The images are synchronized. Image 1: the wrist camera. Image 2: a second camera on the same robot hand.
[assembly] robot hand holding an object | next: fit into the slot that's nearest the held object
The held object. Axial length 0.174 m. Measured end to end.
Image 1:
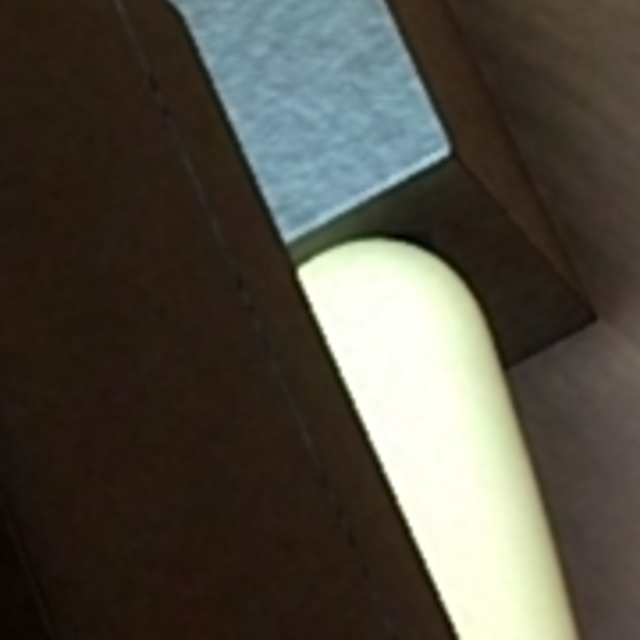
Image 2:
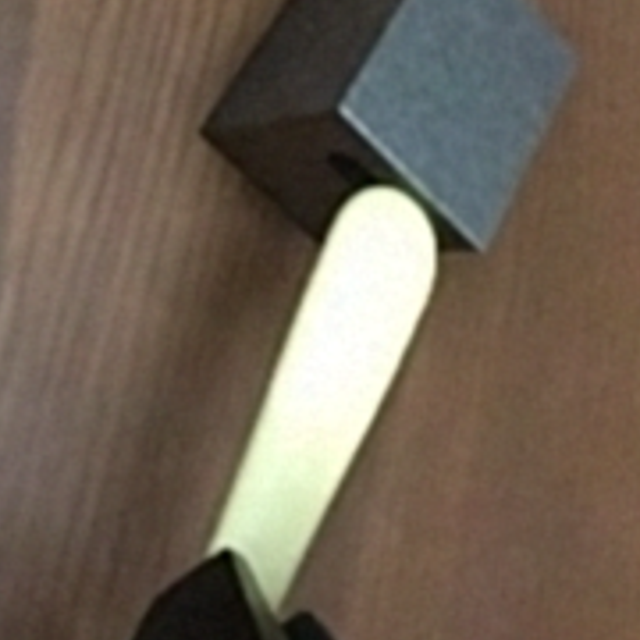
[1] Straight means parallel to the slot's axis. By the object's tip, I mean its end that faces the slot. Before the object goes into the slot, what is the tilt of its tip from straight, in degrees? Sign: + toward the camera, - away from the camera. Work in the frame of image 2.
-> -8.2°
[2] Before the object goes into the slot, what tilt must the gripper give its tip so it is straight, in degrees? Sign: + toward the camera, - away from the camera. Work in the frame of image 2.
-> +8.2°
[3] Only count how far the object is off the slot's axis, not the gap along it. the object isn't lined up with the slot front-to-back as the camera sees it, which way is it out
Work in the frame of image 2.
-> forward, toward the camera
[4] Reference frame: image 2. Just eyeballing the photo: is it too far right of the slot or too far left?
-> It's too far right.
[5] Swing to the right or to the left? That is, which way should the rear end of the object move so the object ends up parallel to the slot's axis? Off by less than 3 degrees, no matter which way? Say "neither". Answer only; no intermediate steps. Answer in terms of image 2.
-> Left
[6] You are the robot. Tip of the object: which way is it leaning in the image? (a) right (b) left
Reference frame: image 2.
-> b
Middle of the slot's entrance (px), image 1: [323, 296]
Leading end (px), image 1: [329, 260]
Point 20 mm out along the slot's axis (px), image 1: [400, 494]
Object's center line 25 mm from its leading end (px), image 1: [408, 502]
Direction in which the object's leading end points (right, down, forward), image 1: [-0.28, -0.62, 0.73]
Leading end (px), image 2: [405, 202]
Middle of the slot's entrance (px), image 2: [373, 192]
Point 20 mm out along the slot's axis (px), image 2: [322, 282]
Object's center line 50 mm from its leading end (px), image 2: [297, 455]
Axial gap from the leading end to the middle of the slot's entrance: 0.2 mm
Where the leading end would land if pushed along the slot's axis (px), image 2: [405, 201]
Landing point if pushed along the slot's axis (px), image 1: [328, 259]
